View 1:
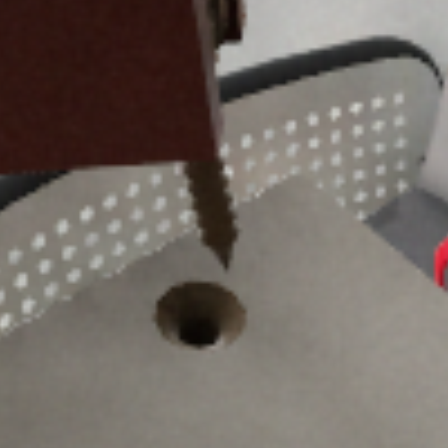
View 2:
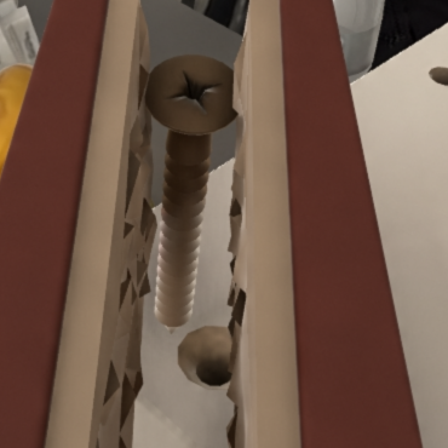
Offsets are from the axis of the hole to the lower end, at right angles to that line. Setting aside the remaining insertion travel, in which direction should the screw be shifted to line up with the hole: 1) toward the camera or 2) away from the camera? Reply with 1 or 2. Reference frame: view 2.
1
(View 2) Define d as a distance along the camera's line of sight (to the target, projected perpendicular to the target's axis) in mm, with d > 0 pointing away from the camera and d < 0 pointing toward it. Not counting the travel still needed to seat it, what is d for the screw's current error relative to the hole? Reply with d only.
1.4
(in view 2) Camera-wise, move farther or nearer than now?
Nearer
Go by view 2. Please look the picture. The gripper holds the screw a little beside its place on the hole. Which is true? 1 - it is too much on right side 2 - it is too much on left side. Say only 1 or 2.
2
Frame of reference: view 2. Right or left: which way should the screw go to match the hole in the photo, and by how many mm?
Right, 4.7 mm
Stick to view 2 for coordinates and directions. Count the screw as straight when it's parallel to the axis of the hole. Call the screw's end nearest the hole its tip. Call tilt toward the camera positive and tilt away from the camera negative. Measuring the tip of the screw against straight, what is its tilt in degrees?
-13.0°
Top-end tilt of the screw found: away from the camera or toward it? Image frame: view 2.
The top end is tilted 13.0° toward the camera.
